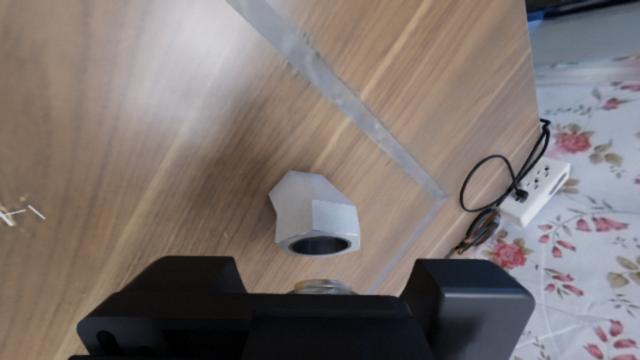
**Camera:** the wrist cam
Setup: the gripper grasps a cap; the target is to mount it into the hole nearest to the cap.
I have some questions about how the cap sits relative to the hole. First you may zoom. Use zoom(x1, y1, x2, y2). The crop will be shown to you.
zoom(270, 200, 380, 310)
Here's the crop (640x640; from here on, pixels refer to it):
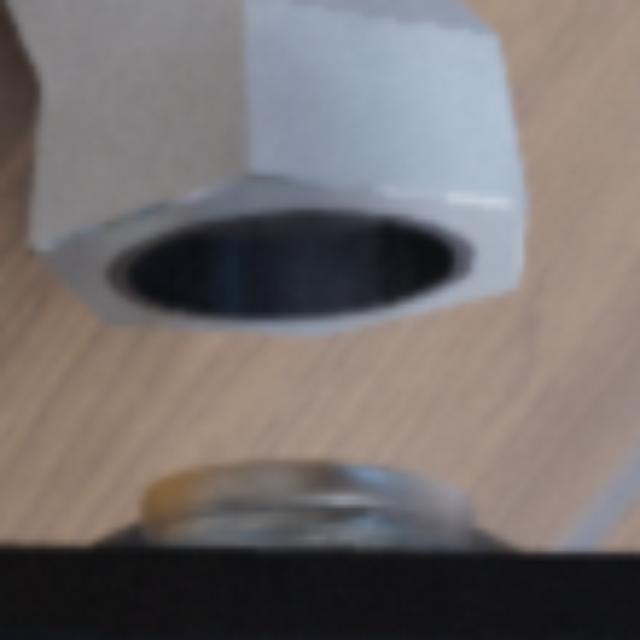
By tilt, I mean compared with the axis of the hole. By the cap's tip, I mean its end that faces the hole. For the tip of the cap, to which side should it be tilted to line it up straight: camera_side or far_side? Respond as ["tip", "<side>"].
["tip", "camera_side"]
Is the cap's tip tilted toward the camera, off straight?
No.
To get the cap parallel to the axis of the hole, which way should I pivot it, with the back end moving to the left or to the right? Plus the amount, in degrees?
Right, 4.2 degrees
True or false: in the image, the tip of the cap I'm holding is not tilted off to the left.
True
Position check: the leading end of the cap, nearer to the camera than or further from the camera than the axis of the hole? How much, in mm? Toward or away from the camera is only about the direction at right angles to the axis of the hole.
Hard to tell from this view: somewhere between 10.0 mm nearer and 2.0 mm further. I'd look again from closer, or from another side.
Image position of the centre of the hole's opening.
(292, 273)
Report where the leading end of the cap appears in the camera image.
(309, 501)
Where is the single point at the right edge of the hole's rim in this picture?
(456, 264)
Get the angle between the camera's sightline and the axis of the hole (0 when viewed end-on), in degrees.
73.5 degrees
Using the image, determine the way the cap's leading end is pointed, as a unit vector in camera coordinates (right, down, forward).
[0.03, -0.76, 0.65]
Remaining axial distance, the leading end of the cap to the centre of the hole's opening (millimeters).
28.0 mm
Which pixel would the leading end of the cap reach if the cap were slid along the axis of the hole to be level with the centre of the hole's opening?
(297, 268)
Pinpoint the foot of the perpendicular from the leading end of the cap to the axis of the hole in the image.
(304, 503)
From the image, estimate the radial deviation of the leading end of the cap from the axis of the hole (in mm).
2.1 mm
